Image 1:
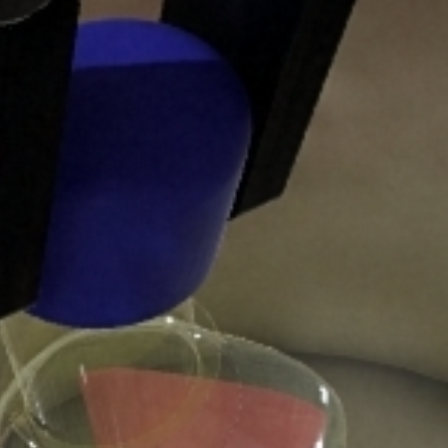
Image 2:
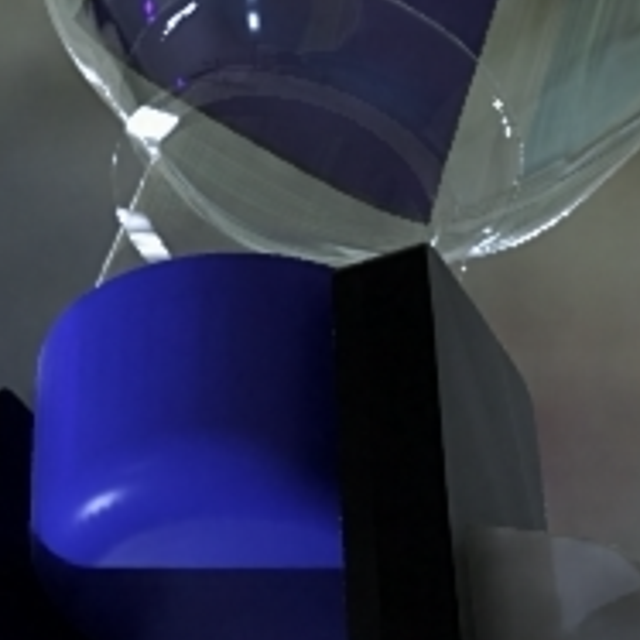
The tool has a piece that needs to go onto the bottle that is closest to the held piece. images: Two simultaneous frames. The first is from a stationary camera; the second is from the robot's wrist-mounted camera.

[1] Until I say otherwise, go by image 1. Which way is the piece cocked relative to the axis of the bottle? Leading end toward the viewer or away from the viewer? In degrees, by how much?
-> 3° away
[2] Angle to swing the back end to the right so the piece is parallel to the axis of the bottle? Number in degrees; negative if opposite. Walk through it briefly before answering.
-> Leading end at (94, 235)
20 mm back along its center line: (119, 93)
If it were straight, that would be at (66, 100)
The difference has a component of 53.7 px to the right
At about 9.6 px/mm, that's 53.7 / 9.6 = 5.6 mm
Its back end leans asin(5.6 / 20) = 16° that way, so its leading end points to the left
Answer: -16
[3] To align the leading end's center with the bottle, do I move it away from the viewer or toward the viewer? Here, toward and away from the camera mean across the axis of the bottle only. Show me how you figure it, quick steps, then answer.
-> Image 1: leading end at (94, 235), bottle at (91, 300)
Image 2: leading end at (236, 377), bottle at (240, 338)
Let g be the gap along the axis, d the offset away from image 1's camera, and s the offset to the right in image 1
s ≈ 2.0 mm
In image 1 it looks 7.6 mm out along the axis: 0.69 g + 0.72 d - 0.01 s = 7.6
In image 2 it looks 3.0 mm out along the axis: 0.79 g - 0.58 d - 0.18 s = 3.0
Solving: g = 7.1 mm, d = 3.8 mm
Answer: toward
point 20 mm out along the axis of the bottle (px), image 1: (64, 180)
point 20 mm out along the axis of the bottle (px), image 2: (167, 531)
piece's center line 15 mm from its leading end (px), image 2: (237, 538)
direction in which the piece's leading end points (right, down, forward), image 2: [0.01, -0.79, 0.61]
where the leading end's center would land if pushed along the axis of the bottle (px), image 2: (261, 311)
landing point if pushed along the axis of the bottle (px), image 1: (102, 274)
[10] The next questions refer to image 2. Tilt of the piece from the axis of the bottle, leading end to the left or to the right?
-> left
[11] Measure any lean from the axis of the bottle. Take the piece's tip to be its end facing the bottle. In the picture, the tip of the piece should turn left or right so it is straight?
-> right
